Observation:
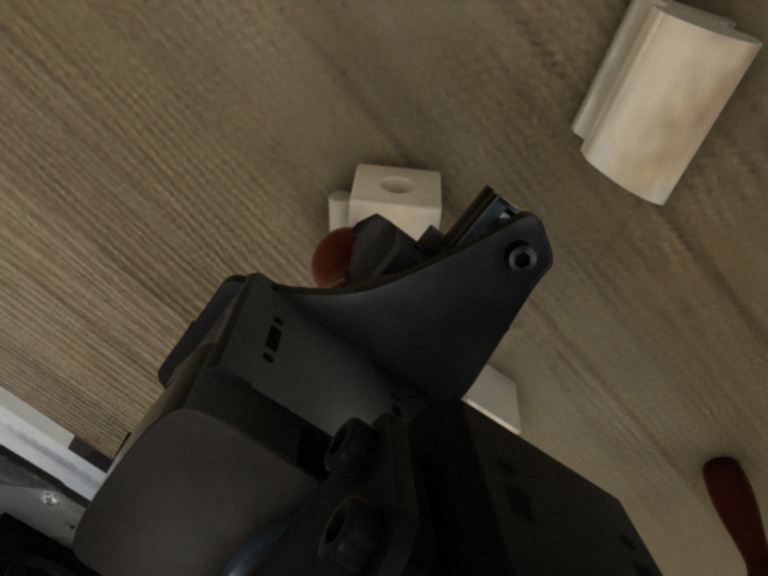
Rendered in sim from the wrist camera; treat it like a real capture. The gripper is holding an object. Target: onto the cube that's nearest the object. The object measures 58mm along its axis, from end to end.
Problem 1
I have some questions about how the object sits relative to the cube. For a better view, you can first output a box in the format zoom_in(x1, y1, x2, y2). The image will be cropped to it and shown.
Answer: zoom_in(230, 90, 550, 410)
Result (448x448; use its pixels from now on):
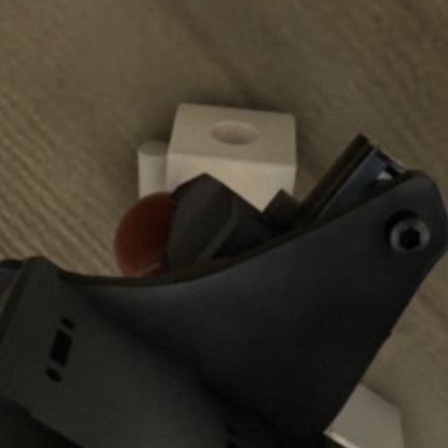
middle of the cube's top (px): [225, 213]
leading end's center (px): [165, 236]
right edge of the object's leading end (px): [213, 240]
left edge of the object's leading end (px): [116, 231]
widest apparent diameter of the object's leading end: 98 px
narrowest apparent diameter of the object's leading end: 90 px
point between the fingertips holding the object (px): [188, 304]
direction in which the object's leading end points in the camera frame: [-0.13, -0.41, 0.90]
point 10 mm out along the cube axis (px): [223, 237]
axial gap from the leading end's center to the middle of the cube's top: 10.1 mm
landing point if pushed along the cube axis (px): [170, 212]

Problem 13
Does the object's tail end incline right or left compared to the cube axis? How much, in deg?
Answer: 9.9° right

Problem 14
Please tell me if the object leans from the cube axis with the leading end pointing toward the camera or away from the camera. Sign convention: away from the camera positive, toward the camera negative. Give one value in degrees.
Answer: 13.9

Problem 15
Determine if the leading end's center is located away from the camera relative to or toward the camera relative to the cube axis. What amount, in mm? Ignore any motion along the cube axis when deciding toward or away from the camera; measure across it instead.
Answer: 2.3 mm away

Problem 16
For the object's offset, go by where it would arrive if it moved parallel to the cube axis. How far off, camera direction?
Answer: 2.3 mm too far from the camera.

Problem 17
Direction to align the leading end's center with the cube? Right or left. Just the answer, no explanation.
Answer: right

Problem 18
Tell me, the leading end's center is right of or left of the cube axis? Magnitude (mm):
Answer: 13.3 mm left
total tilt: 17.0°
